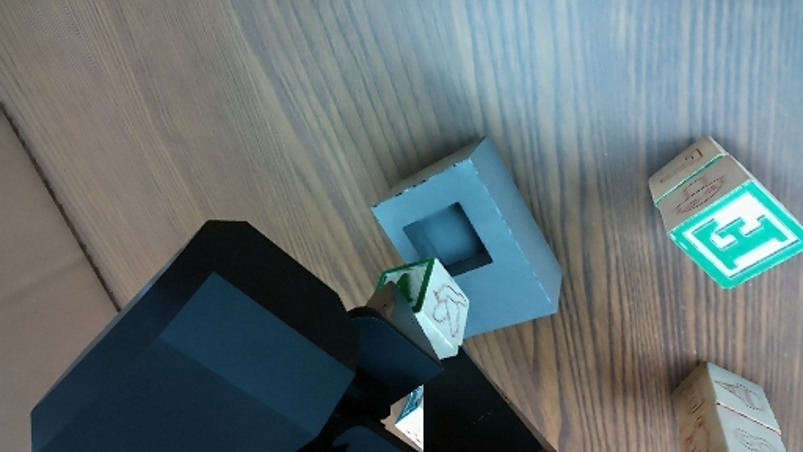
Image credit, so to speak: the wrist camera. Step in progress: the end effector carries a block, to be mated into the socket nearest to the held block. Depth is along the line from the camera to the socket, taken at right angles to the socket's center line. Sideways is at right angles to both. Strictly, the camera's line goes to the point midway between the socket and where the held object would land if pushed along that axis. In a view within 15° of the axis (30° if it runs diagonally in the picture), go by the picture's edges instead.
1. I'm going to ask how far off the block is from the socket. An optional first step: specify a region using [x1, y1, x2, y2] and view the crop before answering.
[330, 130, 530, 330]
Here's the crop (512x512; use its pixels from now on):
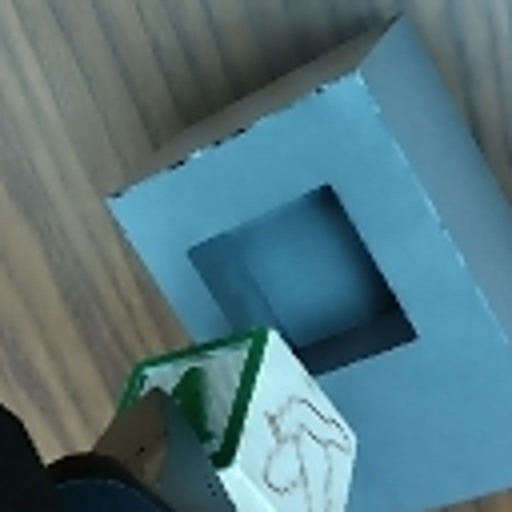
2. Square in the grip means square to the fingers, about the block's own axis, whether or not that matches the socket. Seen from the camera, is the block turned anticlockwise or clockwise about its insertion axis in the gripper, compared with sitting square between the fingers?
Clockwise
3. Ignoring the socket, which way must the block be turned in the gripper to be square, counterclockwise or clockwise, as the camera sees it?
It must be turned counterclockwise in the gripper.
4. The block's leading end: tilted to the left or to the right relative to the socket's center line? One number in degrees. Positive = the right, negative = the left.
-12.1
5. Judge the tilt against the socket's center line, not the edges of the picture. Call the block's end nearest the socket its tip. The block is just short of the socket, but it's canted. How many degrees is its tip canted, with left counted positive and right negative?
+12.1°
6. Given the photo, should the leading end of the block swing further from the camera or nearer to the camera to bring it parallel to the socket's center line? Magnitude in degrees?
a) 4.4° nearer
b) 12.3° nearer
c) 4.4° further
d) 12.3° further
d
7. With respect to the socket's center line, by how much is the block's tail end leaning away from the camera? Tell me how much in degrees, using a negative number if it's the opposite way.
12.3
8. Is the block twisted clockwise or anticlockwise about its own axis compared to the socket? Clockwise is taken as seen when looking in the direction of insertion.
clockwise
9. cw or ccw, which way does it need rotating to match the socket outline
ccw
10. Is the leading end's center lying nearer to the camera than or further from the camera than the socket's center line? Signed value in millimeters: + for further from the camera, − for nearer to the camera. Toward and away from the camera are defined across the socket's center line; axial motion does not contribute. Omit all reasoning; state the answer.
10
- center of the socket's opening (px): (299, 293)
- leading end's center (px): (245, 398)
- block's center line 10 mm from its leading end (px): (233, 442)
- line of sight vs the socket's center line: 32.1°
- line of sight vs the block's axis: 51.3°
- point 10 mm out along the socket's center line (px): (283, 318)
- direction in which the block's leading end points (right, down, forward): [0.25, -0.66, 0.71]
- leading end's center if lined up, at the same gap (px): (262, 352)
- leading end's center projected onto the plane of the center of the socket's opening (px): (282, 336)
